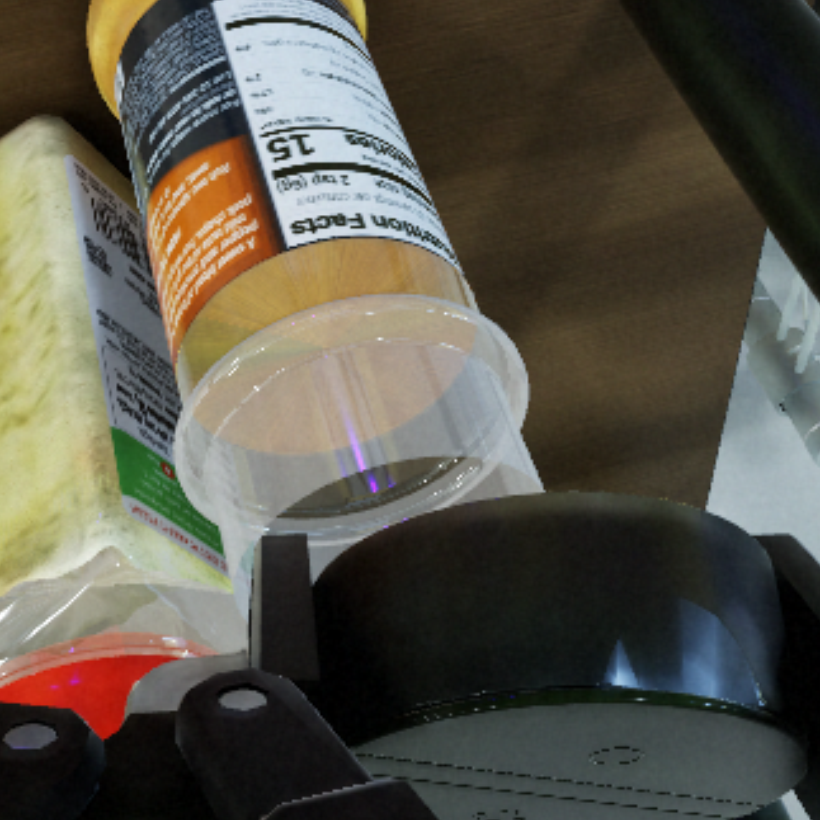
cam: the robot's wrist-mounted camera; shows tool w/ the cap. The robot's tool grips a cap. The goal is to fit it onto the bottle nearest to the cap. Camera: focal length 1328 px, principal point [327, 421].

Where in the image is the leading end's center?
[536, 601]

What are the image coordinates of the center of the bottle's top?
[360, 447]

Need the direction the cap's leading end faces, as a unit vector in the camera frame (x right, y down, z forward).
[-0.01, -0.85, 0.53]

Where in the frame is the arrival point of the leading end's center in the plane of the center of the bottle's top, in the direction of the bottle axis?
[437, 351]

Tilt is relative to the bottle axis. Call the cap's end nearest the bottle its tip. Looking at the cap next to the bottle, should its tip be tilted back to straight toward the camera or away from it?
Its tip should be tilted back away from the camera.

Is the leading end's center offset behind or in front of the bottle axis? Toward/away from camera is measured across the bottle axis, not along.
in front

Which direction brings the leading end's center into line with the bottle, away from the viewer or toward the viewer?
away

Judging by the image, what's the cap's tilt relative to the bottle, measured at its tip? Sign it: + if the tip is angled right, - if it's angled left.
14°

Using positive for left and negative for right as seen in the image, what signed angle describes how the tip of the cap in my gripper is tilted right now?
-14°

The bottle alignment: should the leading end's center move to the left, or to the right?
left

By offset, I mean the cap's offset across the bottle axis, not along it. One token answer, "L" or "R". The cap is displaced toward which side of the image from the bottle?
R

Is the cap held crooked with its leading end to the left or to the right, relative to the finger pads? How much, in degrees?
0°
